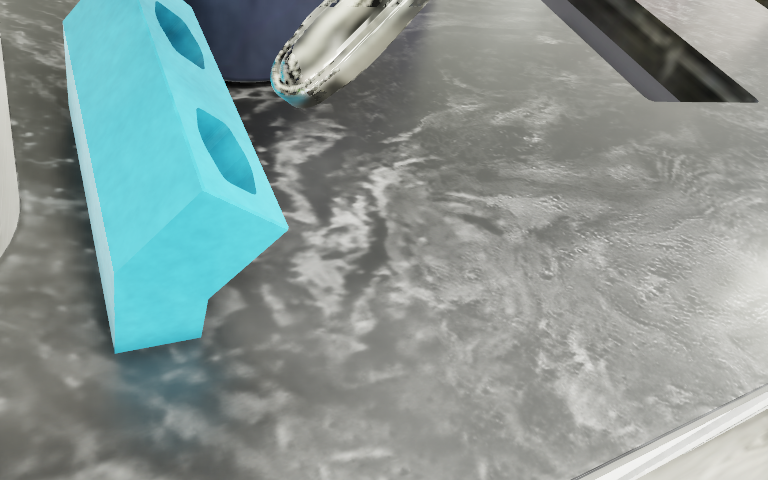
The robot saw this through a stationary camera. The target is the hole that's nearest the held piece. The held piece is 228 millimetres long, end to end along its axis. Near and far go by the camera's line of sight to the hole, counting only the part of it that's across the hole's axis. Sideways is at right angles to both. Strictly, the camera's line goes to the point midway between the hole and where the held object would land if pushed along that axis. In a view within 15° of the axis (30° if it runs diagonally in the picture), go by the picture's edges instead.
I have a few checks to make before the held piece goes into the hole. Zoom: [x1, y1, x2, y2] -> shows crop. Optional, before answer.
[170, 0, 450, 280]
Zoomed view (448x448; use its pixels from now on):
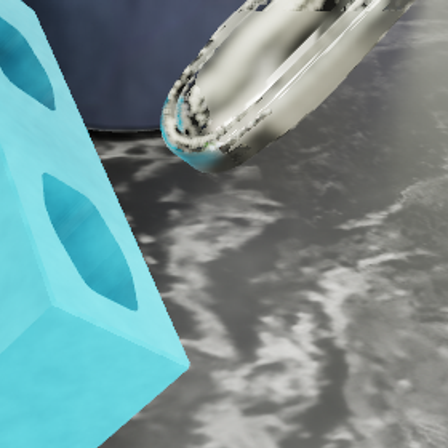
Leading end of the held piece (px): (176, 151)
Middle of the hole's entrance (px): (89, 240)
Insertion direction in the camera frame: [-0.75, 0.61, 0.27]
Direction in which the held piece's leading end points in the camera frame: [-0.76, 0.60, 0.26]
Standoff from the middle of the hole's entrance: 18.2 mm
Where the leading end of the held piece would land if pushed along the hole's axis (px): (92, 232)

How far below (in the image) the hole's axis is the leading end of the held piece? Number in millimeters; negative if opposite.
-0.6

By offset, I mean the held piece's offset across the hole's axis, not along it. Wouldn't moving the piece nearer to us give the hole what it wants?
Yes

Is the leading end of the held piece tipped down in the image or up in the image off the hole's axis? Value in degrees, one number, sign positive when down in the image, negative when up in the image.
-1
